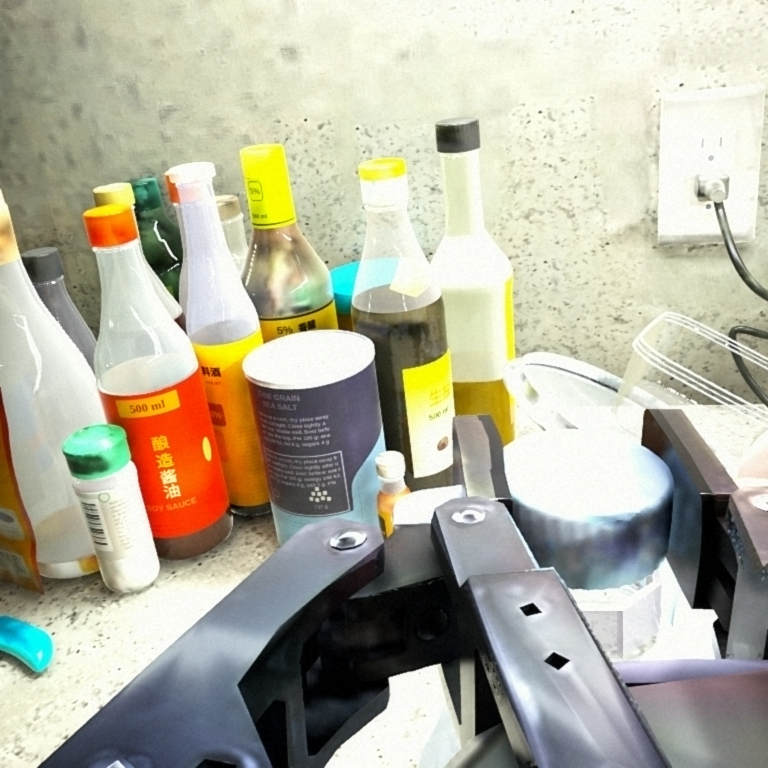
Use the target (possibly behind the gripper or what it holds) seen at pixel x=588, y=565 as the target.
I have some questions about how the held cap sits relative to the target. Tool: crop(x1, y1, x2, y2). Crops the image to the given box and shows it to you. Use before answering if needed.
crop(450, 400, 710, 660)
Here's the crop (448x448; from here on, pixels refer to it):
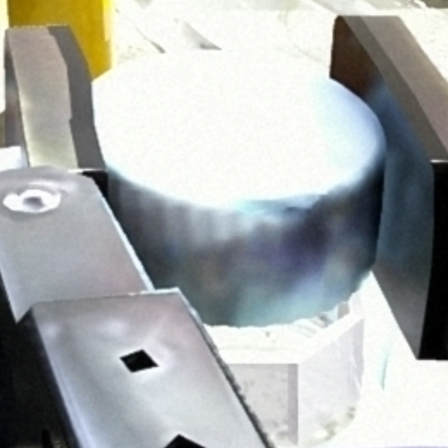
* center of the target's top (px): [238, 284]
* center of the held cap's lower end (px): [216, 234]
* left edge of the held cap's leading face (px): [65, 221]
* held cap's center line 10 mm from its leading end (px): [222, 154]
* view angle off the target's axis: 53°
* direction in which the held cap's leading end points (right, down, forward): [0.04, 0.91, 0.42]
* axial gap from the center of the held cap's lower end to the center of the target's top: 6.7 mm
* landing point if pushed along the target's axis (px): [217, 285]
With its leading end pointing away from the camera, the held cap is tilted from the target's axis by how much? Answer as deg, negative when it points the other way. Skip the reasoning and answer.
-1
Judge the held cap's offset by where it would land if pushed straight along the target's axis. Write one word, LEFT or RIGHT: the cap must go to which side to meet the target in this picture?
RIGHT
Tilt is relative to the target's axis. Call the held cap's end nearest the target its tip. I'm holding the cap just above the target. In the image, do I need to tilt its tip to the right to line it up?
Yes
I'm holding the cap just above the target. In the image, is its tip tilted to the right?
No
